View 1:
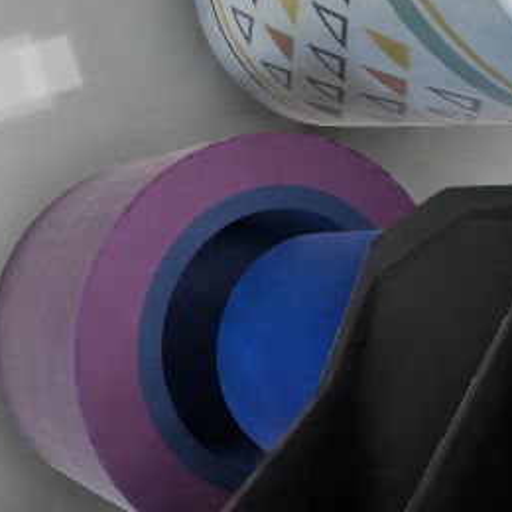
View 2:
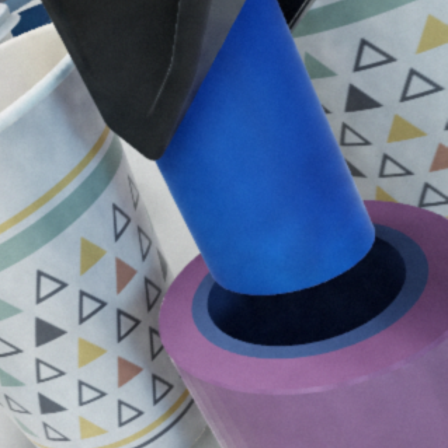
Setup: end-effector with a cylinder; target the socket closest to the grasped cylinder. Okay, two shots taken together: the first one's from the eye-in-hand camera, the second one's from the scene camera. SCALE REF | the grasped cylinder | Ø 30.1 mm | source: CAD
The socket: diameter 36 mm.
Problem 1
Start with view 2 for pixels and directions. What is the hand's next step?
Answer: Swing the cylinder's tail end 4 degrees to the near side, pivoting on its leading end. Then slide it straight in.
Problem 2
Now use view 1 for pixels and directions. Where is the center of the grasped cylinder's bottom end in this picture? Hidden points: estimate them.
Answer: (315, 345)
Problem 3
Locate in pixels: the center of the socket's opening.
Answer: (284, 337)
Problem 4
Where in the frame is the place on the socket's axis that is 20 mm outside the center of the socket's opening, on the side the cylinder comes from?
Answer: (349, 345)
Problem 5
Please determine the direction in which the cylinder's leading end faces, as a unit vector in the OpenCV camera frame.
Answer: [-0.56, 0.15, 0.81]
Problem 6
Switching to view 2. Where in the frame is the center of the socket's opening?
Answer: (298, 284)
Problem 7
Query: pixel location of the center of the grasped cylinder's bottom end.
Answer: (288, 251)
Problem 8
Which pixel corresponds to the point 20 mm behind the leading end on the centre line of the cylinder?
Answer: (250, 166)
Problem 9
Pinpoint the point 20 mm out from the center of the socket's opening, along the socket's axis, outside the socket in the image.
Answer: (260, 204)
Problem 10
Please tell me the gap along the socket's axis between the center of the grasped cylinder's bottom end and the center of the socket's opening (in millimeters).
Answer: 7.1
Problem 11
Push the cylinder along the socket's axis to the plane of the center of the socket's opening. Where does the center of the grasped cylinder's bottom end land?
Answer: (301, 278)
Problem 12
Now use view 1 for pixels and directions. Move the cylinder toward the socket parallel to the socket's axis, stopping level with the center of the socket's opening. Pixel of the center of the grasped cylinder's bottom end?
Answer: (293, 342)
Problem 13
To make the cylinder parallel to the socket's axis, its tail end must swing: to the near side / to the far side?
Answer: Near side
